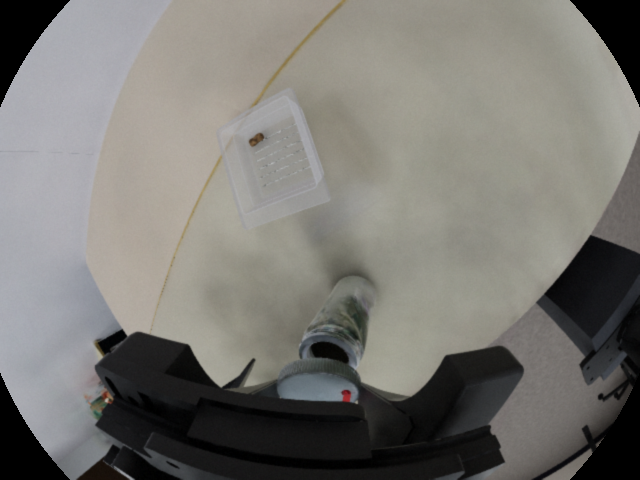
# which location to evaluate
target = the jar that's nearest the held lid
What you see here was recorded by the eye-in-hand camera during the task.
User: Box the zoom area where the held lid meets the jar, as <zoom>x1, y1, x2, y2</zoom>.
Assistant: <zoom>270, 290, 420, 440</zoom>
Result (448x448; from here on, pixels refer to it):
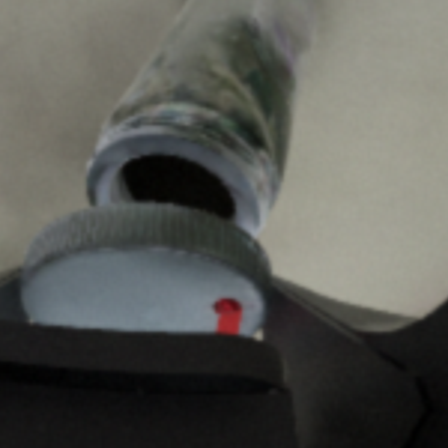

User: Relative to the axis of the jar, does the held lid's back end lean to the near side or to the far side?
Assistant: far side

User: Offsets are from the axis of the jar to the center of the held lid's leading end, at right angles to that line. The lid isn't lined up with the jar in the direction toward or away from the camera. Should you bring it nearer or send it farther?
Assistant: Farther

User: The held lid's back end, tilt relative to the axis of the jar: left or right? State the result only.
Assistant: right

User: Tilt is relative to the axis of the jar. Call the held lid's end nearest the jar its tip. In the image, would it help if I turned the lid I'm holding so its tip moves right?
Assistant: Yes

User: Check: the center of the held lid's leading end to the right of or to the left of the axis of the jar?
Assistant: right

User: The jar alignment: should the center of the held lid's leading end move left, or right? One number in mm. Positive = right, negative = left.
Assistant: -2

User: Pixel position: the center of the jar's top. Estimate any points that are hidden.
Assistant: x=170, y=206

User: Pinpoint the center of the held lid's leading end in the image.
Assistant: x=147, y=273

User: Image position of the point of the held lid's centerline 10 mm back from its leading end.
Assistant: x=144, y=311

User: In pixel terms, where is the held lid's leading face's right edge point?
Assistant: x=263, y=289

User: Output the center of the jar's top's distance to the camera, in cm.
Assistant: 18.0 cm

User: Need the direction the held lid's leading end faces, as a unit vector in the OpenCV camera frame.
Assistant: [0.05, -0.39, 0.92]

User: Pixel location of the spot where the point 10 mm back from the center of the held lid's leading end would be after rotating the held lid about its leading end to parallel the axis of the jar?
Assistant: x=132, y=305

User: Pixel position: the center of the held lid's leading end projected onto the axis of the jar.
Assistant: x=137, y=276

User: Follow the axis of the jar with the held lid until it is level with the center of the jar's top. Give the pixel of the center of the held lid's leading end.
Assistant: x=179, y=202

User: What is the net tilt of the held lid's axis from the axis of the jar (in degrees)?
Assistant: 18
